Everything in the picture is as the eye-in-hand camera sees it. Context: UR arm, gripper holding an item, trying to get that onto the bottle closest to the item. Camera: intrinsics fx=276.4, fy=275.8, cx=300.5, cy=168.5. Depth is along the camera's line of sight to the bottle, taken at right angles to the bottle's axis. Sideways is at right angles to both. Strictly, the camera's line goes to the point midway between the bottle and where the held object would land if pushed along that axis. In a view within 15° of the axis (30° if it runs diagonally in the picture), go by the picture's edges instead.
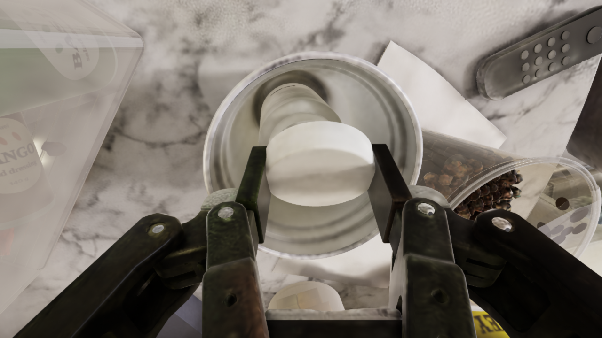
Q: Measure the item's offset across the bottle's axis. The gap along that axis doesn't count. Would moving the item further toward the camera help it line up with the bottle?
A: No

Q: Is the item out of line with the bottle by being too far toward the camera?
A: Yes

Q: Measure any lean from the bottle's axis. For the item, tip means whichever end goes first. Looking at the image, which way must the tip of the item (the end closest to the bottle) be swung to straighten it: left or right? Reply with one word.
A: left

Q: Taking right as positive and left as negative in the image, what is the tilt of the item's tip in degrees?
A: 14.8°

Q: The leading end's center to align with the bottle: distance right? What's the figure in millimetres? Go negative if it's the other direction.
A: -5

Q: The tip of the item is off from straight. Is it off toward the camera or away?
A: toward

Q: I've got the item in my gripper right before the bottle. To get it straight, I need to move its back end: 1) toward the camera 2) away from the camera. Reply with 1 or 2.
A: 1

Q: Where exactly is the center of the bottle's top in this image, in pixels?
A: (307, 158)

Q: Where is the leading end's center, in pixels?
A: (318, 157)

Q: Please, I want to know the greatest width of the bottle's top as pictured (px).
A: 78 px

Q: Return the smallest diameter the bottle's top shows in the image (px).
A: 71 px

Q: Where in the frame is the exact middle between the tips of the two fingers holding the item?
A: (317, 161)

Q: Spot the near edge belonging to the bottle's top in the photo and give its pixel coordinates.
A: (293, 123)

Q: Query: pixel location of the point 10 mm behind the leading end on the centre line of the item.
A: (319, 176)

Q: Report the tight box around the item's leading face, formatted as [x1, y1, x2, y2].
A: [264, 120, 372, 184]

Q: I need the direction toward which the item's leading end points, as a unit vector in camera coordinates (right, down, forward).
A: [-0.02, -0.83, 0.56]

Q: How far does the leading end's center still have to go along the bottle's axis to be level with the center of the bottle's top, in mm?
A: 20 mm

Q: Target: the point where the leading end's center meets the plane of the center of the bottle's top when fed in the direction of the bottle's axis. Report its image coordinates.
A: (311, 142)

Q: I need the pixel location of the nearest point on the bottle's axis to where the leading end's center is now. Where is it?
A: (313, 175)
